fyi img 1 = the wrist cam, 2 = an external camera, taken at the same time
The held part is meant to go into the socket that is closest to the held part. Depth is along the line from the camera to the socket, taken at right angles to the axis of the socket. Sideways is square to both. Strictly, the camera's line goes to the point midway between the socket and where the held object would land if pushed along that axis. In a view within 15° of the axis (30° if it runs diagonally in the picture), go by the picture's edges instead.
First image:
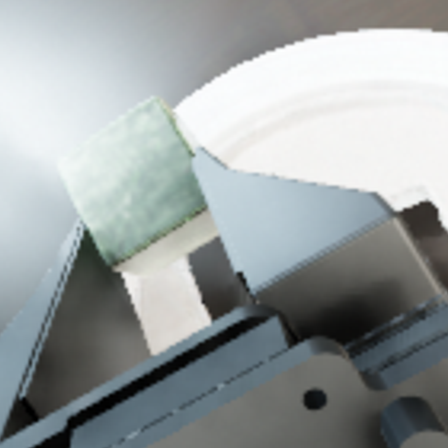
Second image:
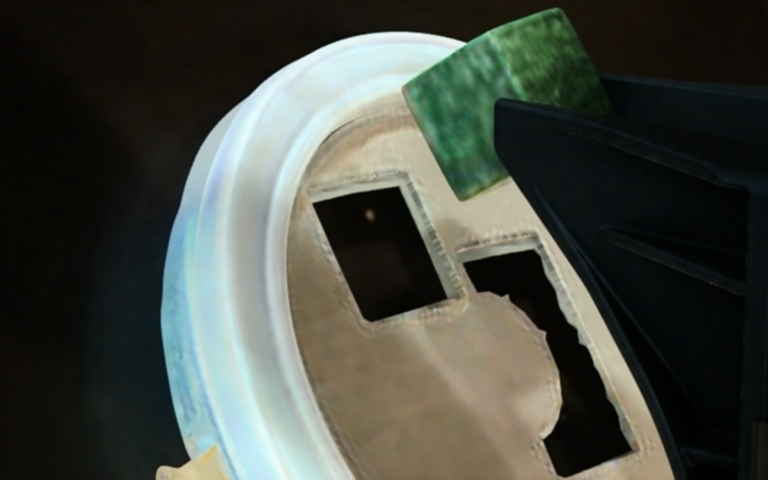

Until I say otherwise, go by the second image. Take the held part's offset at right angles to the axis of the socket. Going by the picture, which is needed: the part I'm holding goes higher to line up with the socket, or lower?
lower
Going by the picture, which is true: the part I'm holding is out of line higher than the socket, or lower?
higher
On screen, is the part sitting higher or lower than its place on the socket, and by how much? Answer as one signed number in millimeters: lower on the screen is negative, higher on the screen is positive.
+11.3 mm
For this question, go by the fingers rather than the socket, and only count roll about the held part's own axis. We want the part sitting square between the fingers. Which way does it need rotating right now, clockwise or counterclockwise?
It needs rotating clockwise, by 2°.
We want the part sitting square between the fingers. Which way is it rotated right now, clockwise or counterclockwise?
Right now it's rotated counterclockwise, by 2°.
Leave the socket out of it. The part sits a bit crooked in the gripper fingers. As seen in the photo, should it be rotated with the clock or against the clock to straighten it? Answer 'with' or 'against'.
with
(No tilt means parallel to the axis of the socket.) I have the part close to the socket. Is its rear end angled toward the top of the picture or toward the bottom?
Bottom
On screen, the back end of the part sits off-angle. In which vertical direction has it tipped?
Down
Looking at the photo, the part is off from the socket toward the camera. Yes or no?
Yes
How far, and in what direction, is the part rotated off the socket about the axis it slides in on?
6 degrees counterclockwise
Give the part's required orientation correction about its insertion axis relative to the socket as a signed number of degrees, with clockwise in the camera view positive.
6°
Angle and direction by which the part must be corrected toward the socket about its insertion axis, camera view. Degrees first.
6° clockwise
